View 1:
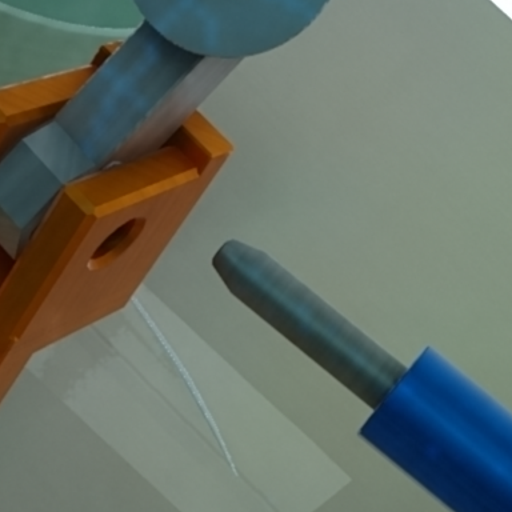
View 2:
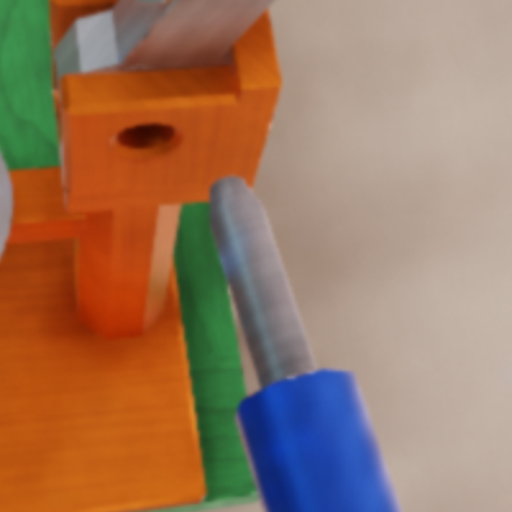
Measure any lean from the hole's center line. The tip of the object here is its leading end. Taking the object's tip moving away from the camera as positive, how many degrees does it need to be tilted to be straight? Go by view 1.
4°
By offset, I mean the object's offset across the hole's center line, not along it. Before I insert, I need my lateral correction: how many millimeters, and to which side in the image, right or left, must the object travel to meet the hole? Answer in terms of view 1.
7.5 mm, left
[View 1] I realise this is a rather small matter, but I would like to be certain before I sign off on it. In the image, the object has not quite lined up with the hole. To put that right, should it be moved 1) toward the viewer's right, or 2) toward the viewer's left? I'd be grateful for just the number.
2
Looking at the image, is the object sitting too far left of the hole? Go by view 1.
No
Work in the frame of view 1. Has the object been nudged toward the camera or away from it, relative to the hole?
Away from it
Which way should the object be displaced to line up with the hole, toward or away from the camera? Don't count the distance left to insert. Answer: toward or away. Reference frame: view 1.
toward
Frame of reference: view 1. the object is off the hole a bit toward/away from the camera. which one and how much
away, 3.4 mm
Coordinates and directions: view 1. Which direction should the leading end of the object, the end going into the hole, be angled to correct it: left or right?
right
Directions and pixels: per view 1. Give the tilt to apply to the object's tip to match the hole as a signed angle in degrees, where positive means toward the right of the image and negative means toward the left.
+7°
